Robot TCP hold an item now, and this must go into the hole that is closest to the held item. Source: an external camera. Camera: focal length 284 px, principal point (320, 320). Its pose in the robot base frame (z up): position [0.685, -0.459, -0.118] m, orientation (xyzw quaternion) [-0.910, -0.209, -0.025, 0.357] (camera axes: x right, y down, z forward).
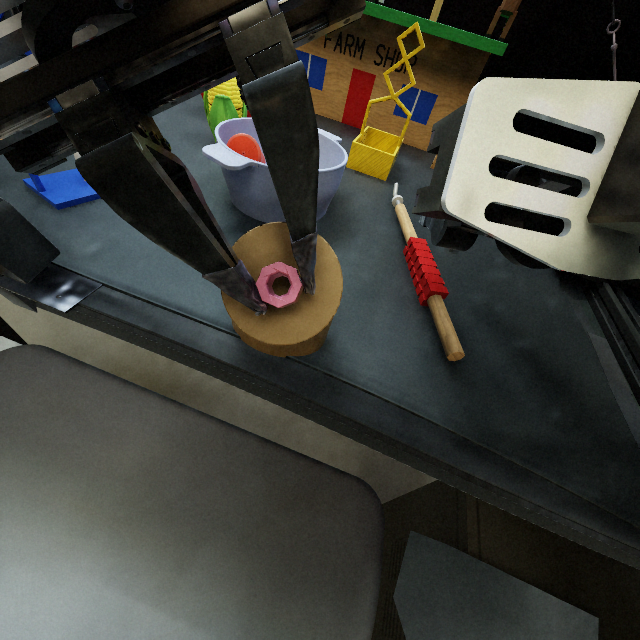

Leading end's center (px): (282, 286)
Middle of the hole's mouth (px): (281, 284)
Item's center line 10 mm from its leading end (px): (279, 285)
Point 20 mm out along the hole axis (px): (274, 280)

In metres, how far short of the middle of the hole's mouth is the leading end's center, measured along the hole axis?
Hard to tell from nearly end-on: probably 0.000 to 0.005 m. A look from the side would help.
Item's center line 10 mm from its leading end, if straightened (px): (279, 285)
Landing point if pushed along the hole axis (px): (283, 286)

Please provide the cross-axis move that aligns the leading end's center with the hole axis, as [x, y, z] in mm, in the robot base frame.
[-1.6, 0.6, 0.8]

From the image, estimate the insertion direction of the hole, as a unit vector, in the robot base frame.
[-0.11, 0.70, -0.71]

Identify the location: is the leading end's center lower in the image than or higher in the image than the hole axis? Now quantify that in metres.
Lower, 0.002 m

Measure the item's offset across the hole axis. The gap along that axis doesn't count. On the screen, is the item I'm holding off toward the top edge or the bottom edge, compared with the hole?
bottom
